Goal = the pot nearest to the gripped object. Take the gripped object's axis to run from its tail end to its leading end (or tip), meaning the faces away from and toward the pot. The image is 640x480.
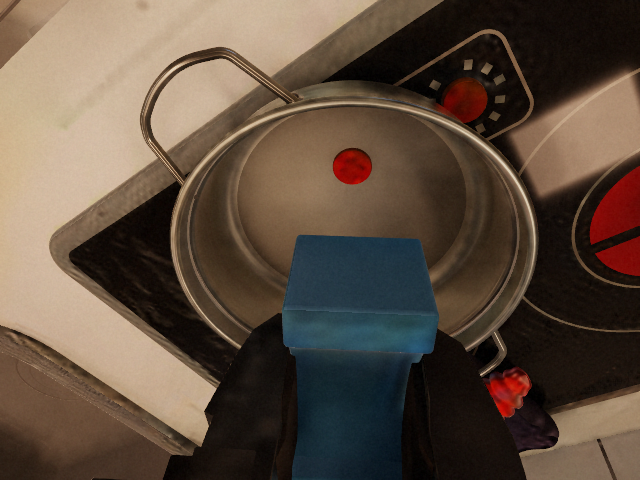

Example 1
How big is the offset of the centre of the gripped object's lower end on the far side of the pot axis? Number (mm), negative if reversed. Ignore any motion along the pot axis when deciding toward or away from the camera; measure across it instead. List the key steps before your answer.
Leading end at (352, 333), pot at (349, 272)
Gap along the axis ≈ 13.2 mm
Pushed straight in, it lands at (353, 299)
Its miss has a component of 26.1 px farther from the camera
Scale that way ≈ 2.58 px/mm
Offset = 26.1 / 2.58 = 10.1 mm
Answer: 10.1
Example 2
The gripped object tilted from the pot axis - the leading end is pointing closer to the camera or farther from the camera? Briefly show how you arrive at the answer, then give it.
If it were straight, the gripped object would be seen about 49° from end-on
It's seen about 42° from end-on
Its tail end leans 49 - 42 = 7° closer to the camera, so its leading end points farther from the camera
Answer: Farther
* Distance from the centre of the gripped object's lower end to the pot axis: 10.2 mm
